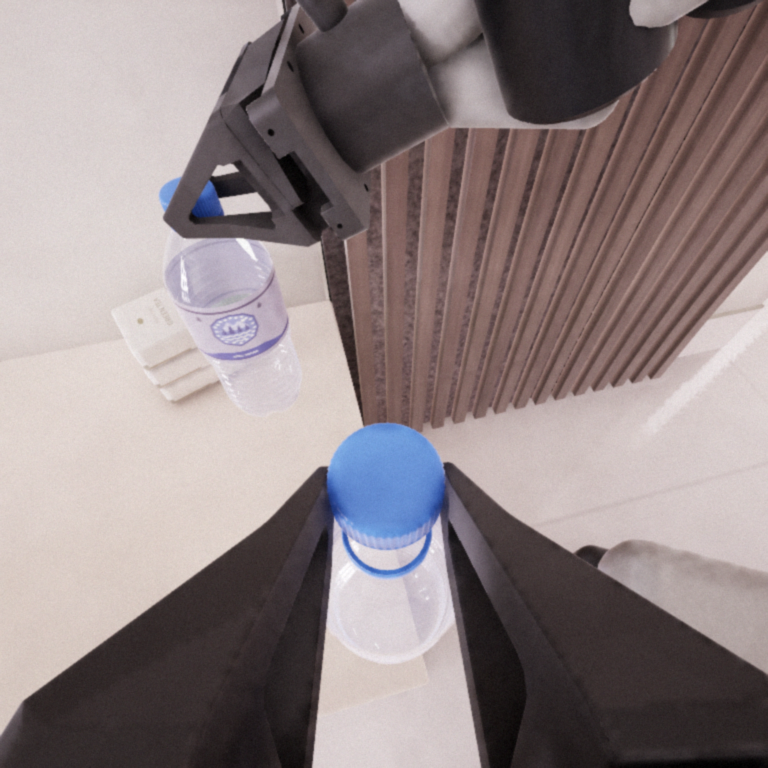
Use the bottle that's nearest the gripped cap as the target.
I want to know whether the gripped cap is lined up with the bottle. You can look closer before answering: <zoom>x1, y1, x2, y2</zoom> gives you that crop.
<zoom>250, 390, 470, 610</zoom>
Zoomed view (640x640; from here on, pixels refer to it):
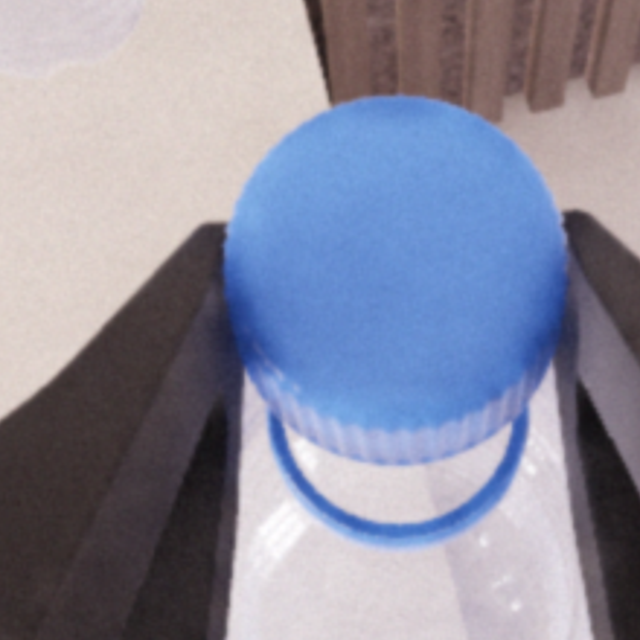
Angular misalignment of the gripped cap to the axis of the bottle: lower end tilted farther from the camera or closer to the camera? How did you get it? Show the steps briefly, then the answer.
If it were straight, the gripped cap would be seen about 21° from end-on
It's seen about 17° from end-on
Its rear end leans 21 - 17 = 4° closer to the camera, so its lower end points farther from the camera
Answer: farther
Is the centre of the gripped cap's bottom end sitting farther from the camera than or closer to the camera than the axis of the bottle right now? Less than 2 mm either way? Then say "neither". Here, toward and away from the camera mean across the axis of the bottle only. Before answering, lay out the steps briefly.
Lower end at [396, 294], bottle at [397, 371]
Gap along the axis ≈ 22.6 mm
Pushed straight on, it lands at [398, 372]
Its miss has a component of 1.4 px closer to the camera
Scale that way ≈ 9.52 px/mm
Offset = 1.4 / 9.52 = 0.1 mm
Answer: neither
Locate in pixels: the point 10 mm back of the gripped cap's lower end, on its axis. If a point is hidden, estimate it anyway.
[395, 259]
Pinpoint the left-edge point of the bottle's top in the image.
[274, 374]
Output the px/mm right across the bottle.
9.5
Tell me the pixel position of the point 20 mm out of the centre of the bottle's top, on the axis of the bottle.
[395, 303]
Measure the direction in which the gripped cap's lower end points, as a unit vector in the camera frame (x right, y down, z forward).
[0.01, 0.51, 0.86]
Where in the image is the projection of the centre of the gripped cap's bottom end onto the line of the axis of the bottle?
[395, 293]
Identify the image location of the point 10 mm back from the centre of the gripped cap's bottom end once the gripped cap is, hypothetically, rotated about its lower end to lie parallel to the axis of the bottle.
[395, 251]
